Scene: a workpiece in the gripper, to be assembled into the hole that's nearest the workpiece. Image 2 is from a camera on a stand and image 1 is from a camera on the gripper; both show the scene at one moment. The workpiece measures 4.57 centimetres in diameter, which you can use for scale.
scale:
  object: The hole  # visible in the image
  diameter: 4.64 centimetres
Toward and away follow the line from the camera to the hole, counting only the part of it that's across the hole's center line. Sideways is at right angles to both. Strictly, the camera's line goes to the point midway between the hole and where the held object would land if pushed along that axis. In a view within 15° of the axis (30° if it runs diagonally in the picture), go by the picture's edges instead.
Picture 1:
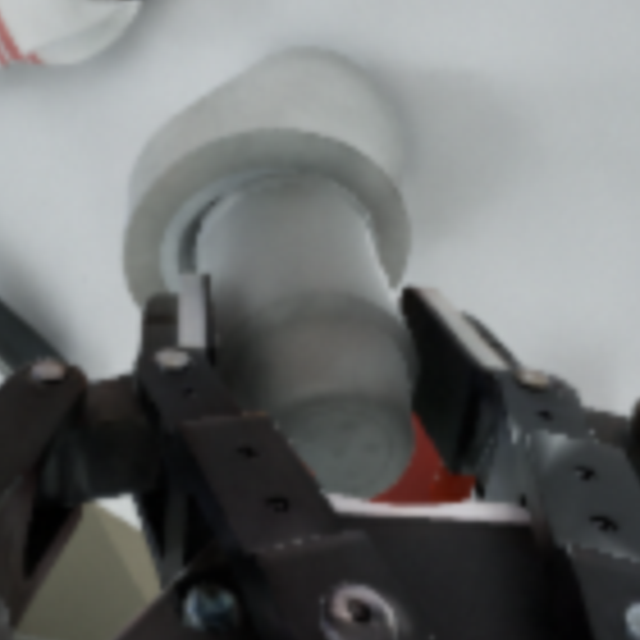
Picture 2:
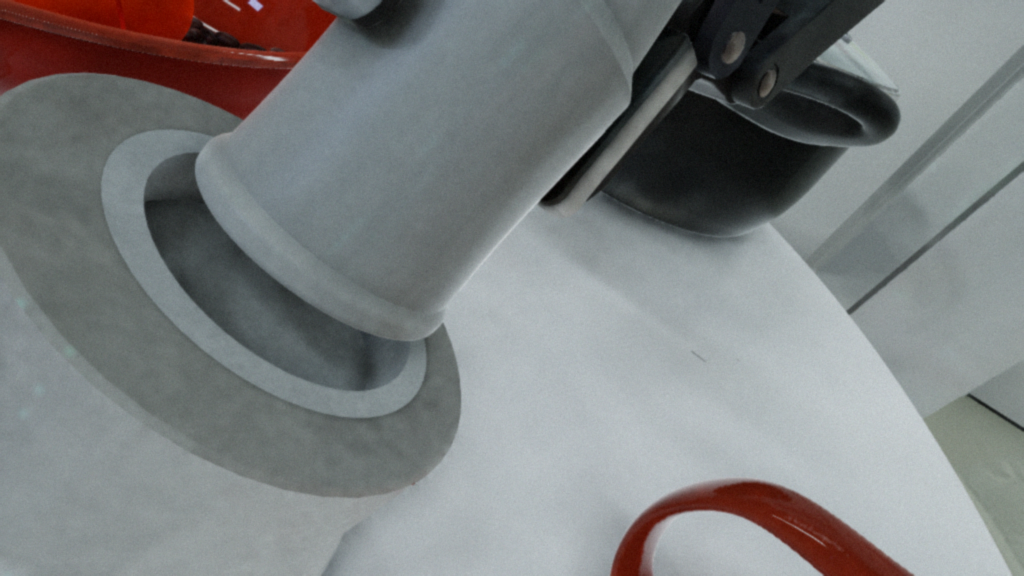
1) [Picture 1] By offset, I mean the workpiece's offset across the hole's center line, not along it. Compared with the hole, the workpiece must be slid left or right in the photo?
Left

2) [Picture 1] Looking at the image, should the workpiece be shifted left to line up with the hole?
Yes

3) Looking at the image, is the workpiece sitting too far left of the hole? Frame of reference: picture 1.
No

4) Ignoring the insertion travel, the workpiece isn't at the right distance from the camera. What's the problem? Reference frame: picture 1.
It's too close to the camera.

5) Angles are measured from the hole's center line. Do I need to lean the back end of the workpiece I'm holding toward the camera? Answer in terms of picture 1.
No.

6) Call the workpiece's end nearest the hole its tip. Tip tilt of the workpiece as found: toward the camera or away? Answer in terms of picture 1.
As found, the tip is tilted 7° away from the camera.
